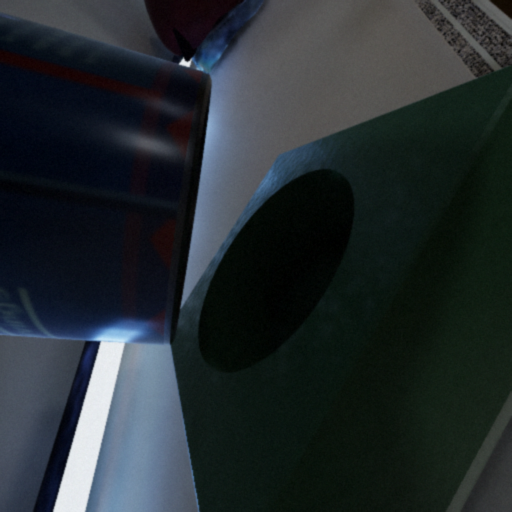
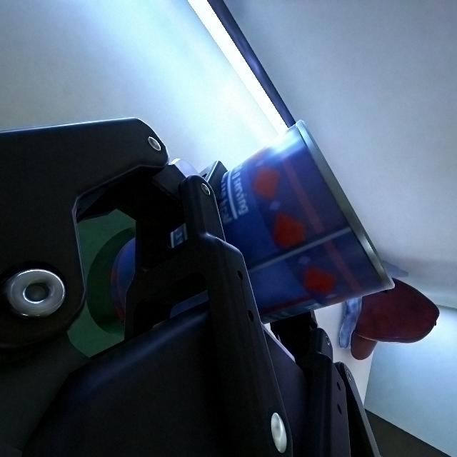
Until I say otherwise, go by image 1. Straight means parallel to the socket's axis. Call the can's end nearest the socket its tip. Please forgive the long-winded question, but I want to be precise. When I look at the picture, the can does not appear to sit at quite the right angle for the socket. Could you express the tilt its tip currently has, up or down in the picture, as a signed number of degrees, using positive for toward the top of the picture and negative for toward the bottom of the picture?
+24°
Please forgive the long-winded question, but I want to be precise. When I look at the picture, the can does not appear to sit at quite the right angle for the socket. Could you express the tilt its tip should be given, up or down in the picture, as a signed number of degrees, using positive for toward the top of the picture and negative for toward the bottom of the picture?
-24°
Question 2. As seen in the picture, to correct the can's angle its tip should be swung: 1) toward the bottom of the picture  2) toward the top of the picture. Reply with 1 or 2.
1
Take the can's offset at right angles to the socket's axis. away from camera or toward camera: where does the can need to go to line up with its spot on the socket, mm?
away from camera, 3.9 mm
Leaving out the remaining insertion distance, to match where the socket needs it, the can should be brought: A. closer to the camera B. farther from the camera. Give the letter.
B
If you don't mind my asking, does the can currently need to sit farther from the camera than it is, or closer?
farther
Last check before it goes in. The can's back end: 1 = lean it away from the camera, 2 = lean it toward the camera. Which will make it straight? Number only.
2
